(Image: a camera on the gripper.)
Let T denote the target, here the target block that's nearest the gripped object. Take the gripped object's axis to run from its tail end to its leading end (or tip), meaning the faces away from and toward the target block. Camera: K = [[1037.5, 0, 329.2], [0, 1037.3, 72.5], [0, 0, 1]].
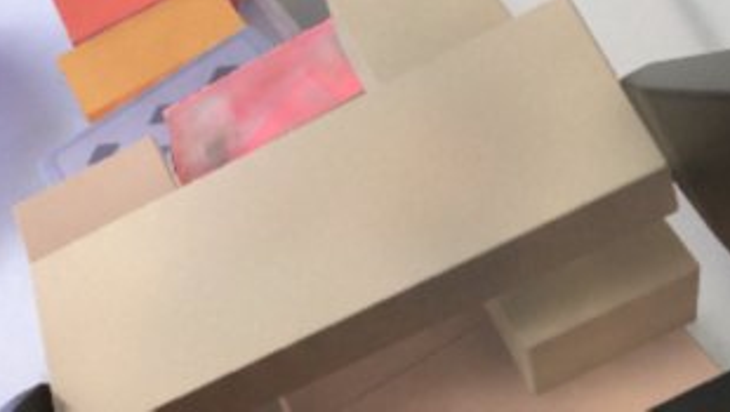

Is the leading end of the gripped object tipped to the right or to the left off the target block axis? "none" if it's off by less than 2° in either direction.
Right
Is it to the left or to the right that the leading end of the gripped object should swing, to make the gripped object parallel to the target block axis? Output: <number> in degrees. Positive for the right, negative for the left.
-11.7
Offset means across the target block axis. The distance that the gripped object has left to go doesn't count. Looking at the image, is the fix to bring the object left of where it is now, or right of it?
The fix is to bring it left.
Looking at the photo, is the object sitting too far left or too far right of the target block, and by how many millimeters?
Too far right, 1.7 mm
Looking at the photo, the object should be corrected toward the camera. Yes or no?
No
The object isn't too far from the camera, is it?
No, it isn't.
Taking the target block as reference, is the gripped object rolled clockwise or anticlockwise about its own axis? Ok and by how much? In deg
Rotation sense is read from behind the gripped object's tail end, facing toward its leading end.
Clockwise, 9.6°
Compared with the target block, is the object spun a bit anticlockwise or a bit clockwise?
clockwise
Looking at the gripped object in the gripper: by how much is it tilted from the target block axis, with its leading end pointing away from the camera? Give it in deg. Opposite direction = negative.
9.7
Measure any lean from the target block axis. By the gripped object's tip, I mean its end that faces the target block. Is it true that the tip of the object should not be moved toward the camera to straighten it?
No
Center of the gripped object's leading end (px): (359, 256)
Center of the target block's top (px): (364, 303)
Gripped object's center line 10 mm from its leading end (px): (331, 232)
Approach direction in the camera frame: [0.23, 0.65, 0.73]
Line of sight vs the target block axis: 31.1°
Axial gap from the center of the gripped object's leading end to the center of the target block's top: 24.6 mm
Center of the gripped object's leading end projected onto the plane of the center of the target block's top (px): (394, 345)
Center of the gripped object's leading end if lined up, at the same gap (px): (326, 212)
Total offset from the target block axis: 8.5 mm
